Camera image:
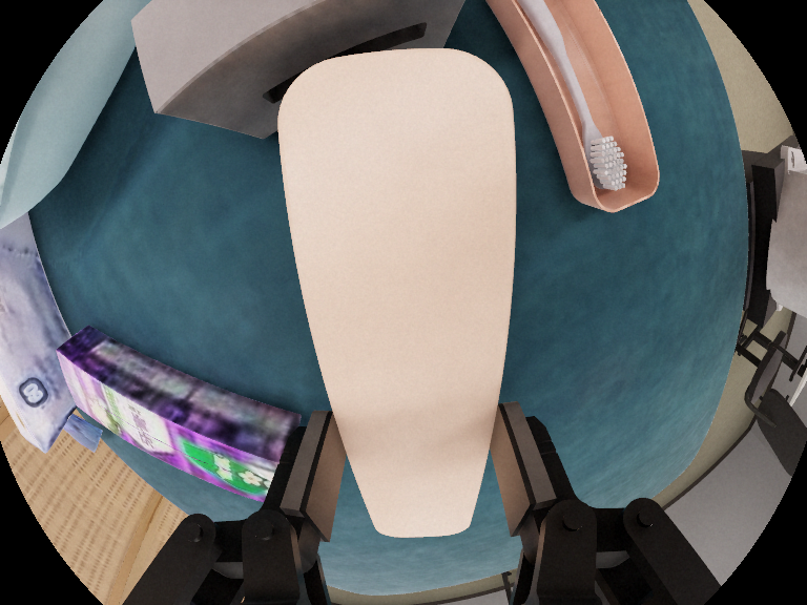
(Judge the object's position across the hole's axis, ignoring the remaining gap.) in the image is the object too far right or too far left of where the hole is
too far right
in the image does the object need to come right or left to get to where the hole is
left
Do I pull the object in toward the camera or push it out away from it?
Push it out away from the camera, 25.3 mm.
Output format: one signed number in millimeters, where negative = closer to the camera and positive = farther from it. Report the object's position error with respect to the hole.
-25.3
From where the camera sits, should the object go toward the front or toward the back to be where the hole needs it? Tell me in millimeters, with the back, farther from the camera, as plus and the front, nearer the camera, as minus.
+25.3 mm
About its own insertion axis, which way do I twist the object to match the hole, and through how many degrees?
Clockwise, through 4 degrees.
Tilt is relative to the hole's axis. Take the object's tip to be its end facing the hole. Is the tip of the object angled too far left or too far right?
Too far right
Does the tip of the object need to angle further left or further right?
Further left
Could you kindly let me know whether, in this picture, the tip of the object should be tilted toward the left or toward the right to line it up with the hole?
The tip should be tilted toward the left.
